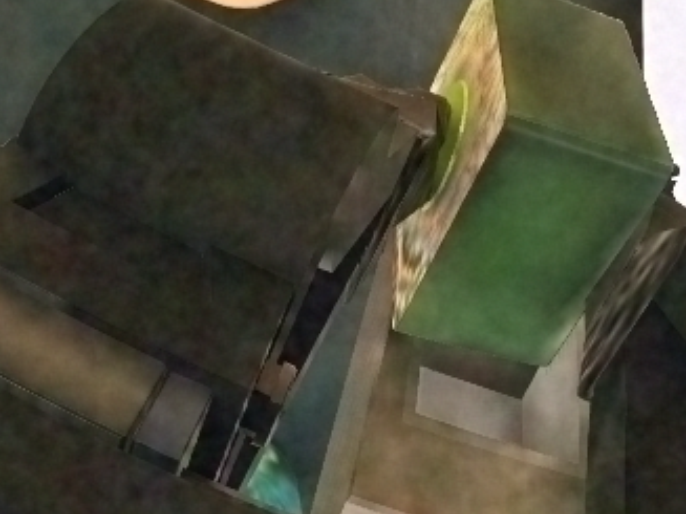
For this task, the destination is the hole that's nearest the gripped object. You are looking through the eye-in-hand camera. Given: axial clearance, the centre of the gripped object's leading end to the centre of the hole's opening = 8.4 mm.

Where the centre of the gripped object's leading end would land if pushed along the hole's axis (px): (443, 305)
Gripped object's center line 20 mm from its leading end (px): (518, 160)
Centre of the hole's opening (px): (503, 353)
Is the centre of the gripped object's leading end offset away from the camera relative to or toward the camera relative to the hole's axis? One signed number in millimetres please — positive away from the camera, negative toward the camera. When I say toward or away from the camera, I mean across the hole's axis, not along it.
+4.5
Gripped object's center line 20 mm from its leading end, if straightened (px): (514, 150)
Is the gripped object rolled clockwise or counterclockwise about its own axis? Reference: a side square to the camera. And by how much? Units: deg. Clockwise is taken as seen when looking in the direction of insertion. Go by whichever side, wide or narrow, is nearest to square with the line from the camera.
21.1 degrees counterclockwise
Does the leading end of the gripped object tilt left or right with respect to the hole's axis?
Left
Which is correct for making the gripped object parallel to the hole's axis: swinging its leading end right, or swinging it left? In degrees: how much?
3.6 degrees right
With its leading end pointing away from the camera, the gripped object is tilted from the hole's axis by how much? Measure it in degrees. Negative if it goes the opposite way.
+6.1
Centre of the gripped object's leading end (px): (462, 262)
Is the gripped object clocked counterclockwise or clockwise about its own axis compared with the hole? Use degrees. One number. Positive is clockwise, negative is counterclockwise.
-10.1
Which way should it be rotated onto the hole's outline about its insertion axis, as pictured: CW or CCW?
CW
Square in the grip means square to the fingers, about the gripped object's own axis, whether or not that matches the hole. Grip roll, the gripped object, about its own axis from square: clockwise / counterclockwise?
Counterclockwise
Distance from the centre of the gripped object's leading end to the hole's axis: 11.9 mm
